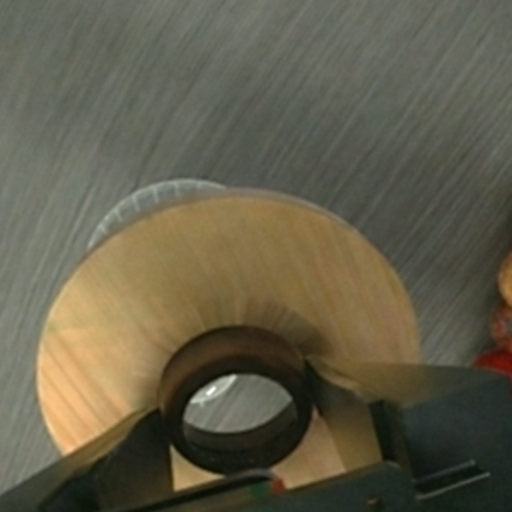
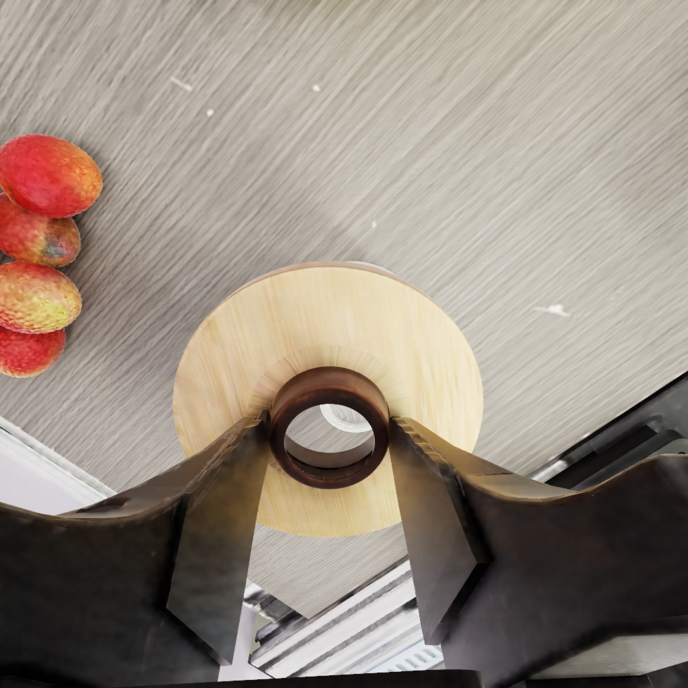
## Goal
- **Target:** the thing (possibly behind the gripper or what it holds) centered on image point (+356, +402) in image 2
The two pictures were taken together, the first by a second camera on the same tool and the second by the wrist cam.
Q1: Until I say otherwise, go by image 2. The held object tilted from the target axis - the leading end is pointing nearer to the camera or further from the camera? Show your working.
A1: If it were straight, the held object would be seen about 31° from end-on
It's seen about 30° from end-on
Its back end leans 31 - 30 = 1° nearer to the camera, so its leading end points further from the camera
So: Further
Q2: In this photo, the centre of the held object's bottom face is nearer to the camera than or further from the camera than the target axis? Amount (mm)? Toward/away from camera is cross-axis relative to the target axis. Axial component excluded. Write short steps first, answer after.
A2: Image 2: leading end at (330, 405), target at (356, 402)
Image 1: leading end at (230, 373), target at (191, 361)
Let g be the gap along the axis, d the offset away from image 2's camera, and s the offset to the right in image 2
s ≈ -11.6 mm
In image 2 it looks 0.4 mm out along the axis: 0.51 g + 0.86 d + 0.06 s = 0.4
In image 1 it looks 4.8 mm out along the axis: 0.47 g - 0.85 d + 0.24 s = 4.8
Solving: g = 8.9 mm, d = -4.0 mm
So: Nearer, 4.0 mm
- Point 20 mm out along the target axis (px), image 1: (193, 393)
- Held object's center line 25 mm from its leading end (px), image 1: (239, 418)
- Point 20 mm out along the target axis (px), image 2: (359, 427)
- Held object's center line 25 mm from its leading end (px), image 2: (329, 440)
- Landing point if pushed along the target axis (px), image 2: (330, 395)
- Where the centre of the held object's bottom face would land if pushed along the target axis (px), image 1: (227, 360)
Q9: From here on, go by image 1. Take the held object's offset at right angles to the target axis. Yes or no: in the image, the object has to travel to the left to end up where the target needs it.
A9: Yes
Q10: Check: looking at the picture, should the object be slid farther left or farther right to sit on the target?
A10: Farther left
